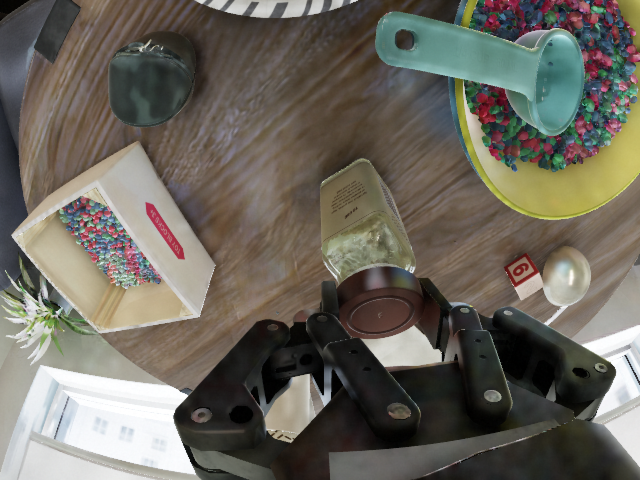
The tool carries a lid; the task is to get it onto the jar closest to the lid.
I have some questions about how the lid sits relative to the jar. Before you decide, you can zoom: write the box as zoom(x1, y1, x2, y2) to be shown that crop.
zoom(310, 230, 440, 360)
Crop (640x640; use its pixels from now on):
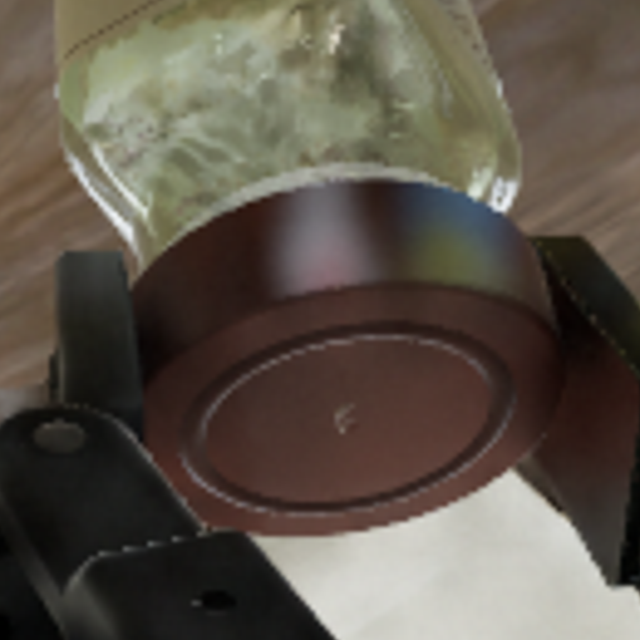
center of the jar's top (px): (327, 299)
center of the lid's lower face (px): (330, 325)
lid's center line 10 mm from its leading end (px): (344, 406)
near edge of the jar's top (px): (302, 168)
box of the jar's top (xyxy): [143, 163, 506, 414]
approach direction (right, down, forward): [-0.02, -0.62, 0.78]
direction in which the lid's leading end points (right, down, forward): [-0.03, -0.68, 0.73]
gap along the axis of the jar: 3.8 mm
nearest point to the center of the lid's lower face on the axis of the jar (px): (332, 326)
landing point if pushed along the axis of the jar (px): (325, 298)
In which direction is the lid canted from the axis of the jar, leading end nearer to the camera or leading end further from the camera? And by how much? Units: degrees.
4.7° nearer
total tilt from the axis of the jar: 4.7°
